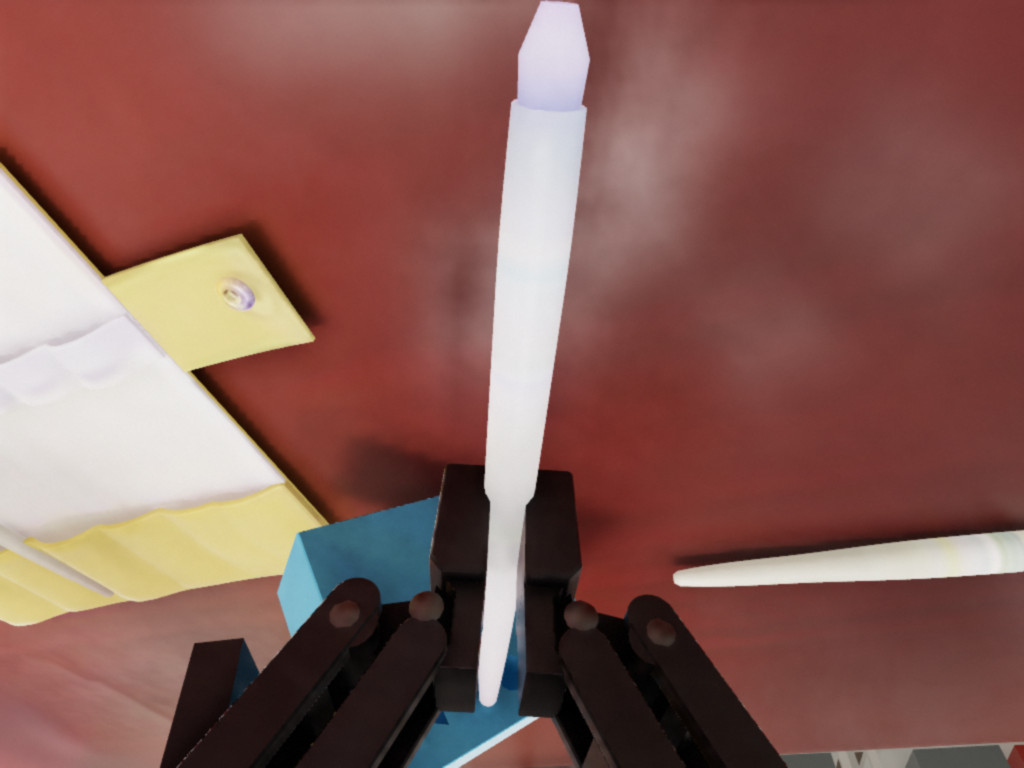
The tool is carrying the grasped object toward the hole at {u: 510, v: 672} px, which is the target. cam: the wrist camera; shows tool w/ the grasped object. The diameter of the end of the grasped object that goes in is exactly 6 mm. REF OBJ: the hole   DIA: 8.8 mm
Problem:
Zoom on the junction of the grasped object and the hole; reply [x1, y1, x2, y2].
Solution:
[410, 578, 600, 768]
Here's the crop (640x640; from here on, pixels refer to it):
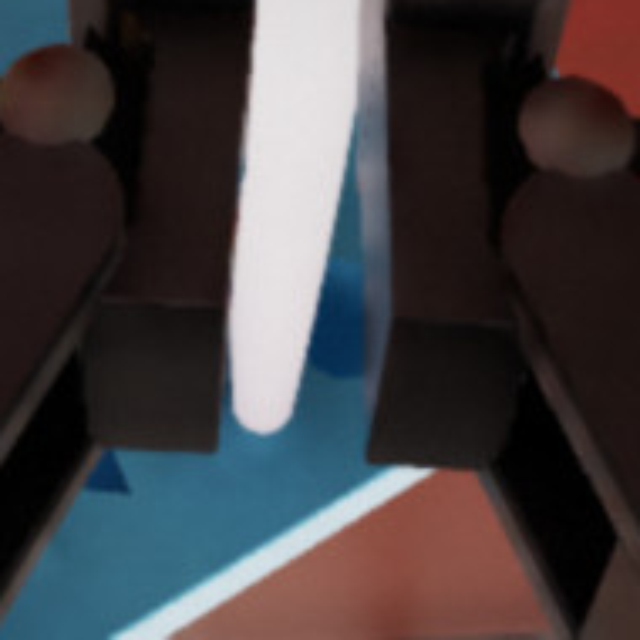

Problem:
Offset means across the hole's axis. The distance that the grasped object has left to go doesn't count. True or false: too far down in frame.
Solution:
True

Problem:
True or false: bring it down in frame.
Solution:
False

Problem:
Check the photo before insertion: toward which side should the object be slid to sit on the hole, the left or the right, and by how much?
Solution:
The right, 6.3 mm

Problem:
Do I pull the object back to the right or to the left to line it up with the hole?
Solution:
right

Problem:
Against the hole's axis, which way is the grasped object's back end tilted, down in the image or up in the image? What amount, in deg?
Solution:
2° up

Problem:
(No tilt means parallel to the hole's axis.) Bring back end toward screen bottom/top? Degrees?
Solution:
Toward screen bottom, 2°

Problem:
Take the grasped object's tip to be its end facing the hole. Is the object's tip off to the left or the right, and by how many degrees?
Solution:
The right, 20°

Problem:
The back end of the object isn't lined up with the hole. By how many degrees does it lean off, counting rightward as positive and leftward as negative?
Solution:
-20°
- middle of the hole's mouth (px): (339, 317)
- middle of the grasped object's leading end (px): (262, 408)
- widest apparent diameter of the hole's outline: 124 px
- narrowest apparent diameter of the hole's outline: 100 px
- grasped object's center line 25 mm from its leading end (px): (278, 253)
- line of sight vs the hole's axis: 31°
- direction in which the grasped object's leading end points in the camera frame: [-0.07, 0.76, 0.65]
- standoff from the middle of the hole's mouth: 0.4 mm
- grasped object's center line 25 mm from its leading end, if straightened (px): (405, 278)
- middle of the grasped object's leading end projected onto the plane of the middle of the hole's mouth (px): (260, 410)
